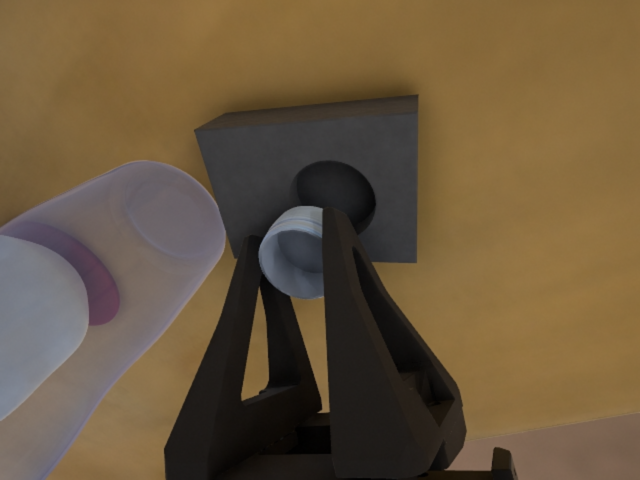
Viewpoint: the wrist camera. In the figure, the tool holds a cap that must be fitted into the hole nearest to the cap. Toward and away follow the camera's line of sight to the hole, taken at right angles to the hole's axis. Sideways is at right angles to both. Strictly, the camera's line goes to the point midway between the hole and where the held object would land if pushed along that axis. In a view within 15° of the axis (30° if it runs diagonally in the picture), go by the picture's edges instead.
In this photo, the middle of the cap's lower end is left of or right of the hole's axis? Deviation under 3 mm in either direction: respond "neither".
neither

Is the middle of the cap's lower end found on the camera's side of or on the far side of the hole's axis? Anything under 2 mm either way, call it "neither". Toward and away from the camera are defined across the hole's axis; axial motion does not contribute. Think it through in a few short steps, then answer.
Leading end at (312, 241), hole at (331, 203)
Gap along the axis ≈ 2.7 mm
Pushed straight in, it lands at (314, 237)
Its miss has a component of 38.3 px away from the camera
Scale that way ≈ 2.1 px/mm
Offset = 38.3 / 2.1 = 18.2 mm
Final answer: far side

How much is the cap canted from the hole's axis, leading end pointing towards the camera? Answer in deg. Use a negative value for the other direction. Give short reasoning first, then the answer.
If it were straight, the cap would be seen about 36° from end-on
It's seen about 34° from end-on
Its tail end leans 36 - 34 = 2° towards the camera, so its leading end points away from the camera
Final answer: -2
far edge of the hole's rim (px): (316, 236)
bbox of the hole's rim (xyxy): [289, 160, 376, 240]
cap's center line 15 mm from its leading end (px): (301, 260)
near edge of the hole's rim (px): (348, 164)
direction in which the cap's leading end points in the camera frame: [0.26, -0.48, 0.84]
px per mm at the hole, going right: 2.6
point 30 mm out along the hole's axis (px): (312, 245)
